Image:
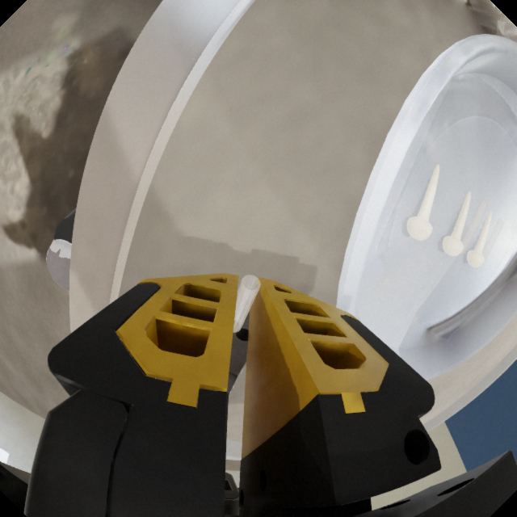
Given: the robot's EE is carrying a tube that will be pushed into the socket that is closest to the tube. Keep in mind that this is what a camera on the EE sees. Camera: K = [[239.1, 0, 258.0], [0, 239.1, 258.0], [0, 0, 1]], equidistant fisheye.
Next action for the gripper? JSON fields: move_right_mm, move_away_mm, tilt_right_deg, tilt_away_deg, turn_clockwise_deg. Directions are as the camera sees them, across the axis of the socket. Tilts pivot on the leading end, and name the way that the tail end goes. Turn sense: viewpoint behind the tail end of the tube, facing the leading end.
{"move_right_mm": 6.0, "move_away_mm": 0.5, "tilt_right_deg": -2, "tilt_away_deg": 23, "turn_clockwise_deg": 0}
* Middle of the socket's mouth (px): (243, 334)
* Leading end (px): (234, 325)
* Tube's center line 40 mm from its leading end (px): (250, 284)
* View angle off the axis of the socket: 44°
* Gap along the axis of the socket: 4.0 mm
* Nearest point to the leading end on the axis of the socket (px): (245, 329)
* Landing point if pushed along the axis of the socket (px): (232, 331)
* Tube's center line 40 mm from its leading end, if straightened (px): (257, 256)
